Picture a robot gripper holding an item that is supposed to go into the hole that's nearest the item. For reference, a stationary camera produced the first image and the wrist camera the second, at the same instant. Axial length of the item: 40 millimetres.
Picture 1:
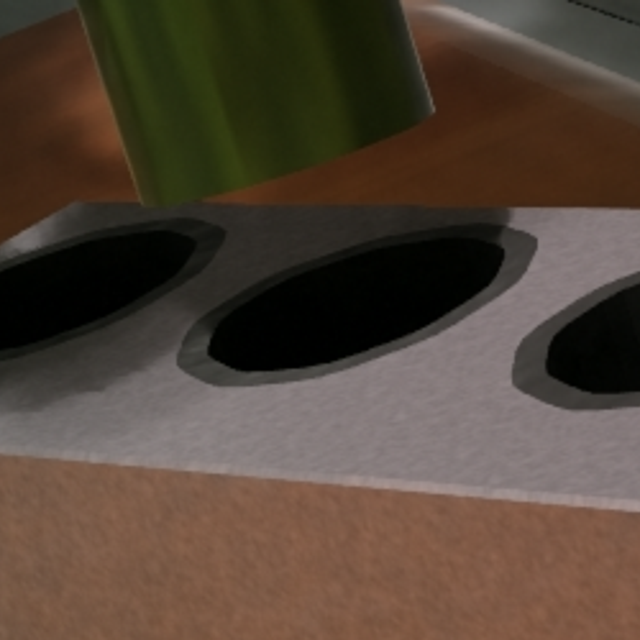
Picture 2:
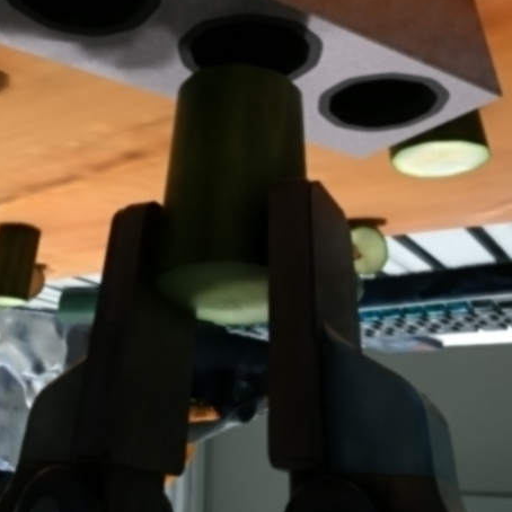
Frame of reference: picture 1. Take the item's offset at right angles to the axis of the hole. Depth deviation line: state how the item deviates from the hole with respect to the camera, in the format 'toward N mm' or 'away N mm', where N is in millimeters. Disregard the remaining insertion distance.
away 2.8 mm
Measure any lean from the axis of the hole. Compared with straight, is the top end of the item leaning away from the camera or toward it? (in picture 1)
Away
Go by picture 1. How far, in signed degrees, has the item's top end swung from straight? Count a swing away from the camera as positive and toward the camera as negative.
+10°
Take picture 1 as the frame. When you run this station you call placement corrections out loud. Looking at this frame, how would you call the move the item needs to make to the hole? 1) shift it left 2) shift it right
2
